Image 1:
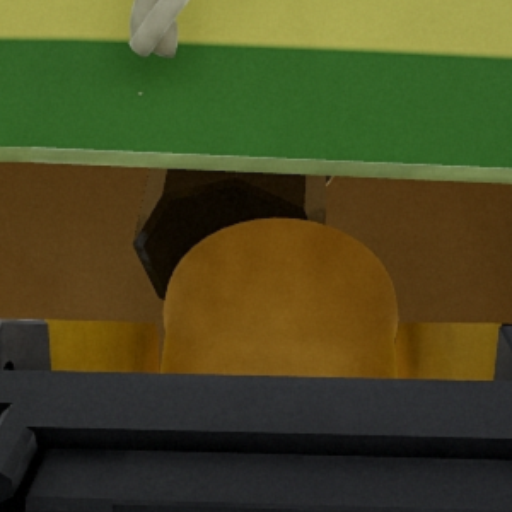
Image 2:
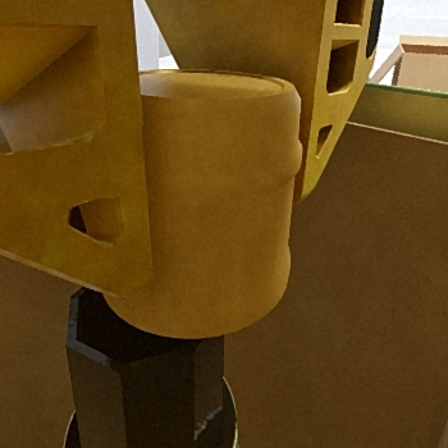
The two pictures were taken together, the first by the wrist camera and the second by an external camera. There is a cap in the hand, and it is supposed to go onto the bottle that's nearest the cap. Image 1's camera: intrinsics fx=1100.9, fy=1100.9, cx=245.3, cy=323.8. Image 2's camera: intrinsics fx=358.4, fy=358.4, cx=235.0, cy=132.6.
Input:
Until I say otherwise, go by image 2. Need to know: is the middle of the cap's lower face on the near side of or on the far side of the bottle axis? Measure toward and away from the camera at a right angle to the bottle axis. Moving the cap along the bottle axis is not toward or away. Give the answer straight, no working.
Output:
far side

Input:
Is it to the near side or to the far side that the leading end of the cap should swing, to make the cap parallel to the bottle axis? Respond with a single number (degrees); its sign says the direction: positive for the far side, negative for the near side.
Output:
1
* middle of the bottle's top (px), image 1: (228, 255)
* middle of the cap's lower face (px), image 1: (280, 308)
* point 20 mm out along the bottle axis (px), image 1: (217, 351)
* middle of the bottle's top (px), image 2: (147, 299)
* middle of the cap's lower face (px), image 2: (197, 263)
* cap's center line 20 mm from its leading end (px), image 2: (198, 162)
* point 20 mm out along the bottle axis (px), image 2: (142, 202)
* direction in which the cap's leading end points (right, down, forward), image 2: [-0.04, 0.96, 0.29]
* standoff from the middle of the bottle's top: 6.1 mm
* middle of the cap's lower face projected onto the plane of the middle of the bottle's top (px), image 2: (197, 289)
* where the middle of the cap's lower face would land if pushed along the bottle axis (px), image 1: (282, 280)
